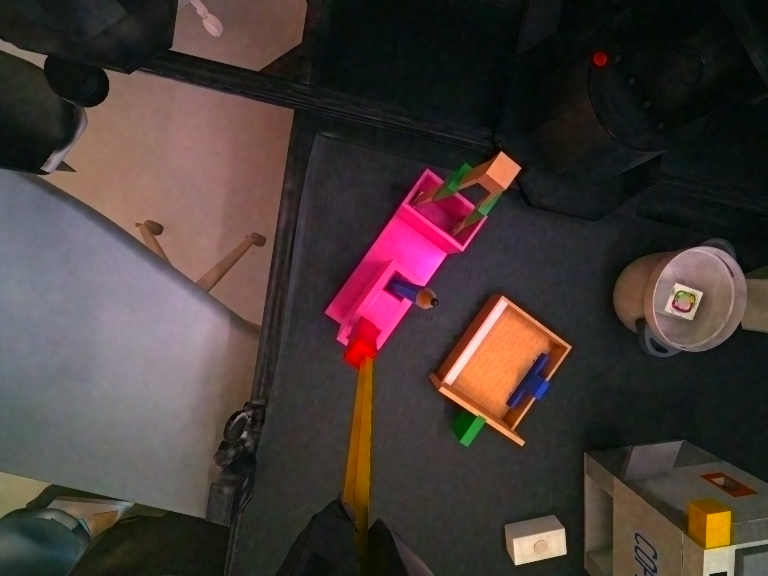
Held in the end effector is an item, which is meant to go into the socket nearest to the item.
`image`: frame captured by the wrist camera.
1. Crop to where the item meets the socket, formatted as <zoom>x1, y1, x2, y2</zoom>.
<zoom>310, 270, 410, 370</zoom>
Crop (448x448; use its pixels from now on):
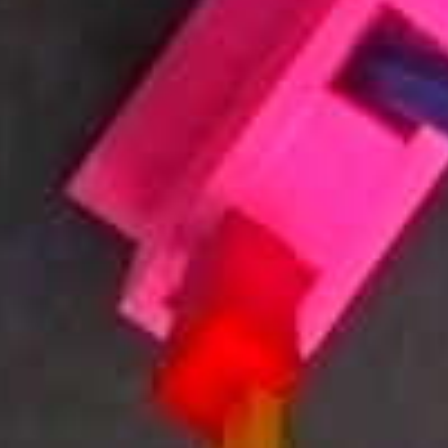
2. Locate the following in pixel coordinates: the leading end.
[242, 258]
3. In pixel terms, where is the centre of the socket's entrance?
[242, 286]
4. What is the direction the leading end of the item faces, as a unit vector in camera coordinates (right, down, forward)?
[-0.03, -0.15, 0.99]
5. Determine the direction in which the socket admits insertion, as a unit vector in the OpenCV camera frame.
[-0.09, -0.07, 0.99]
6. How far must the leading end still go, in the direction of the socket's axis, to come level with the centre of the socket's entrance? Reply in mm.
Hard to tell from nearly end-on: roughly 0 to 8 mm. A look from the side would help.
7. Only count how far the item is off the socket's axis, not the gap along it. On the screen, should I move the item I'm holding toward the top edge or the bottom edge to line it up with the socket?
bottom
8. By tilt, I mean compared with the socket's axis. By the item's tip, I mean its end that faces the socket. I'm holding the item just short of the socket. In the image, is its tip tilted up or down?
Up
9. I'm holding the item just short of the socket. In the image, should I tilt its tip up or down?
Down
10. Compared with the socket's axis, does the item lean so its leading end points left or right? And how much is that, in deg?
Right, 3.4 deg
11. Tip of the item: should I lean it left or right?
Left.
